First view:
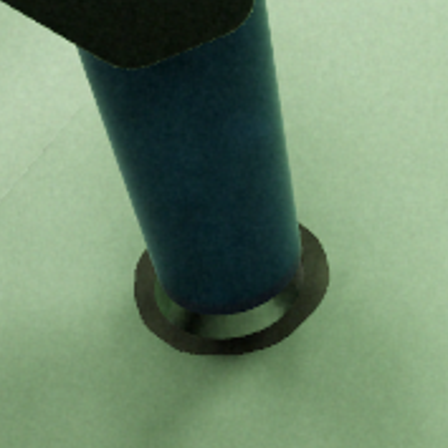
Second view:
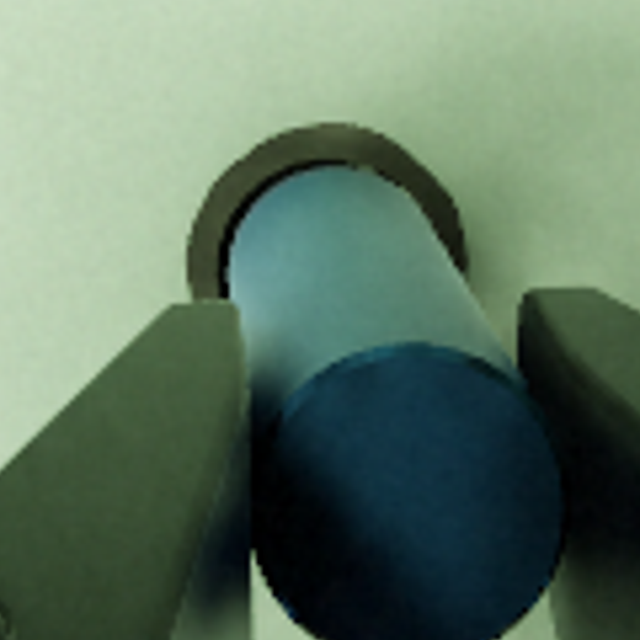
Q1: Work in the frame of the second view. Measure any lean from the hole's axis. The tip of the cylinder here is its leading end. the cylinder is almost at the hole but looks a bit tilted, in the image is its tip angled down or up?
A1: its tip is angled up.
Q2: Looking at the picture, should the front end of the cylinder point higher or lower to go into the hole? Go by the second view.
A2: lower
